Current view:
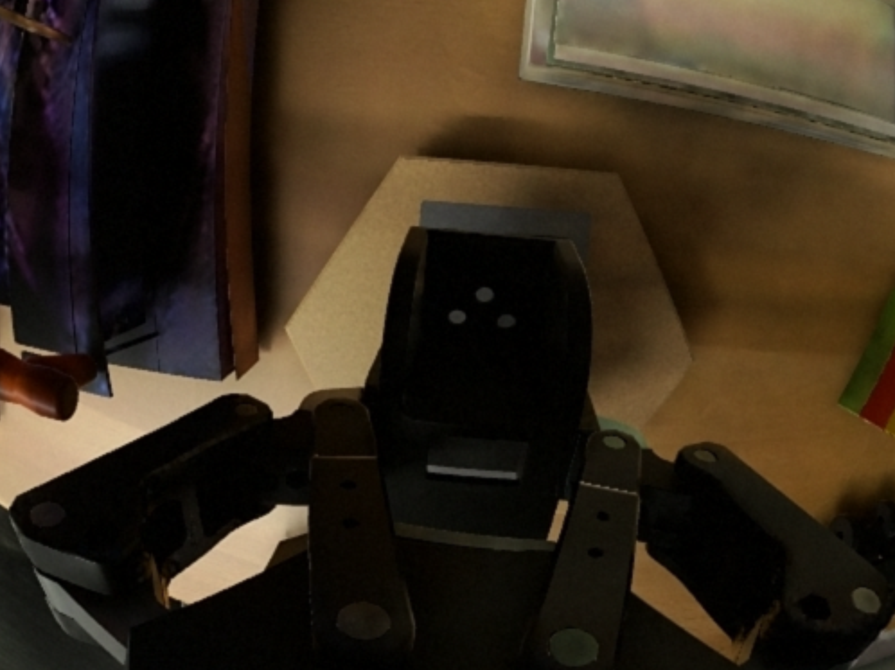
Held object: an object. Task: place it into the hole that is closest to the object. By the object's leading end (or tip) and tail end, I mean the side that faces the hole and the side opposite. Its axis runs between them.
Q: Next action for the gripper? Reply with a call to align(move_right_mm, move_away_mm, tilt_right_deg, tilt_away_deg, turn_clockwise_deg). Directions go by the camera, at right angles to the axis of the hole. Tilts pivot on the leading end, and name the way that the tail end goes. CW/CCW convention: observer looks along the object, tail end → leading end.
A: align(5.7, 5.5, 2, -13, -1)
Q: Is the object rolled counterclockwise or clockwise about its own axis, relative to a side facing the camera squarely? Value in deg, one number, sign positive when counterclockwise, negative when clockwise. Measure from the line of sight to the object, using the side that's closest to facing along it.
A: -4
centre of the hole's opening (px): (493, 352)
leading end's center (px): (476, 362)
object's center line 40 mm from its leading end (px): (472, 447)
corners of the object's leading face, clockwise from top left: (409, 224), (572, 239), (529, 468), (395, 455)
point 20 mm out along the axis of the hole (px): (495, 369)
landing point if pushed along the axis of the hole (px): (476, 338)
